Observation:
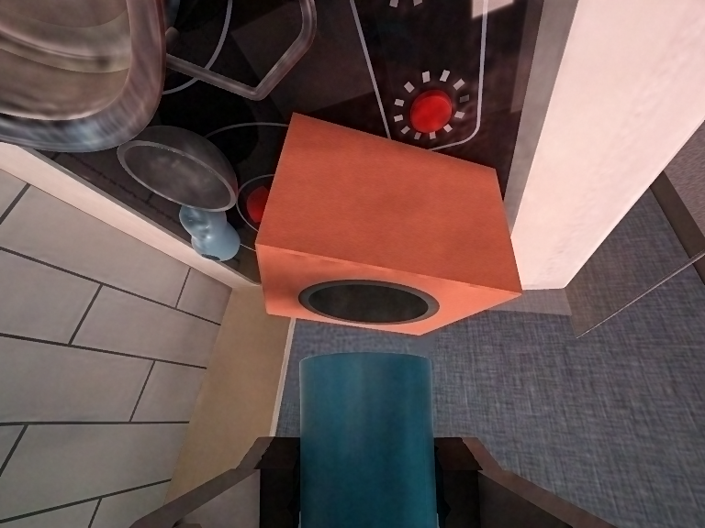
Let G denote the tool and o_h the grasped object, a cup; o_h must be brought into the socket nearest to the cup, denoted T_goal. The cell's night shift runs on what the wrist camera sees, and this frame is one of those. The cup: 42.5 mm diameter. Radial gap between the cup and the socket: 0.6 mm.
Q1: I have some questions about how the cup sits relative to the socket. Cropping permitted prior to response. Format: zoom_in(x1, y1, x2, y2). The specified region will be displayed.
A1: zoom_in(130, 148, 510, 528)
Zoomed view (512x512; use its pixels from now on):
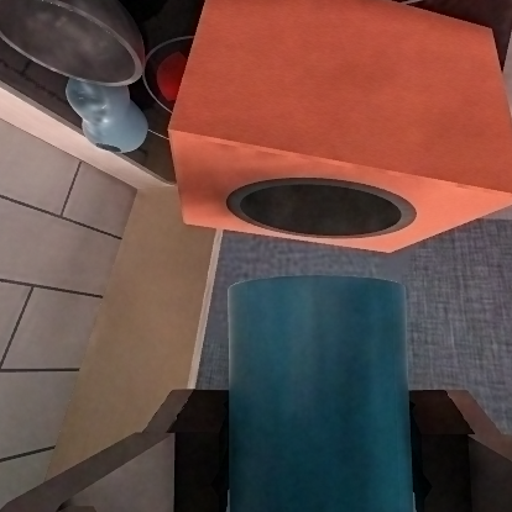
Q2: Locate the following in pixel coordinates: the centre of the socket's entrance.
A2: [319, 215]
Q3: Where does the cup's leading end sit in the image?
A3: [315, 289]
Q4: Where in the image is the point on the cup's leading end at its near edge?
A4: [316, 274]
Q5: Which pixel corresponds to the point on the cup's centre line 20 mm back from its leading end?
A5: [317, 386]
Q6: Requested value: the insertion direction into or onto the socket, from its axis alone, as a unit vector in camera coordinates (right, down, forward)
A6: [0.08, -0.89, 0.45]
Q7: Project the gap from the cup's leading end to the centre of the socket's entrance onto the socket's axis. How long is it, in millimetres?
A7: 19.8 mm
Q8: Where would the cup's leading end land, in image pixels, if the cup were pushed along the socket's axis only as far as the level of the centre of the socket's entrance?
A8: [320, 212]
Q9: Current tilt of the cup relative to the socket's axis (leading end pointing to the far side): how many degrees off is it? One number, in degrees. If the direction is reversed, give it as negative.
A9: 1
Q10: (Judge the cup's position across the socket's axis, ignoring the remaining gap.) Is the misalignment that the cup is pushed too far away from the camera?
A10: No
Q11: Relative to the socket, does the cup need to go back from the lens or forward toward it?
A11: Back from the lens, 2.5 mm.
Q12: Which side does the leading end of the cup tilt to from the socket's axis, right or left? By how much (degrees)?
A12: 5° left
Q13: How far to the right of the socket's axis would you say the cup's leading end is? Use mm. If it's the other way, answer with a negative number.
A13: 0.2
